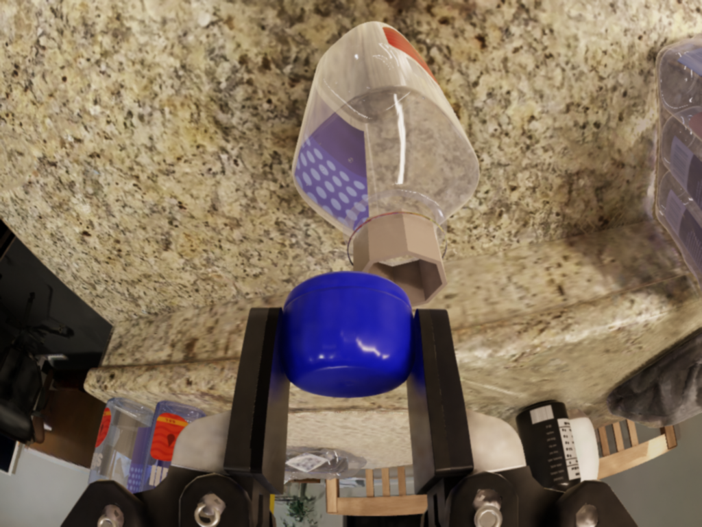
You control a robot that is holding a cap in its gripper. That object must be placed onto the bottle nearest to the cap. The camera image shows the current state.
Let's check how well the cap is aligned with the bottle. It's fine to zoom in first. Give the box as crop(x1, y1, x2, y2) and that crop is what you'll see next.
crop(180, 150, 520, 490)
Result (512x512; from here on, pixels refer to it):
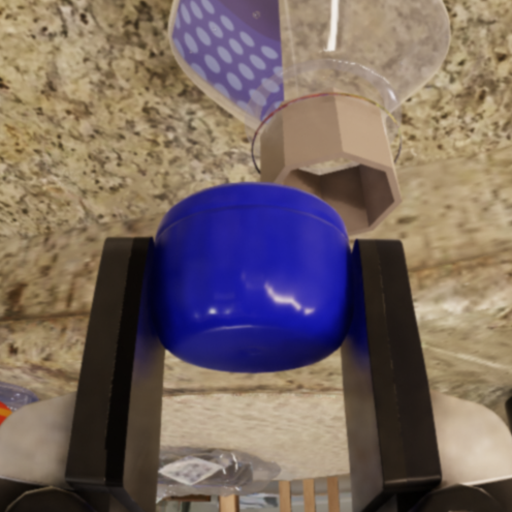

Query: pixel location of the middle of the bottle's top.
(332, 201)

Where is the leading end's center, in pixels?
(251, 233)

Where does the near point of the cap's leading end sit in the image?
(241, 177)

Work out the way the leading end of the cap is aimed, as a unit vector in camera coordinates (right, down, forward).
[-0.01, -0.80, 0.60]

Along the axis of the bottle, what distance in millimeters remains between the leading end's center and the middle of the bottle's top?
10.4 mm

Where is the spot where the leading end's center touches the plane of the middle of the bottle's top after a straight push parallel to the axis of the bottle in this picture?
(252, 185)

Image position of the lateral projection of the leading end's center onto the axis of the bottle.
(337, 248)

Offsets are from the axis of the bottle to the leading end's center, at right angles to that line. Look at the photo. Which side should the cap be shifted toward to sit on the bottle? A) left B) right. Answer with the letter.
B

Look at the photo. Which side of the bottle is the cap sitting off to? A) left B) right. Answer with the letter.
A

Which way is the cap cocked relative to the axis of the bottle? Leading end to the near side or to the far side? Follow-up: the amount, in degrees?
Near side, 4 deg

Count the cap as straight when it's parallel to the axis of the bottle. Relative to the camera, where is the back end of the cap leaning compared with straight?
Away from the camera

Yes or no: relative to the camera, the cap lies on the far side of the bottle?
No

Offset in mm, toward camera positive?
5.9 mm
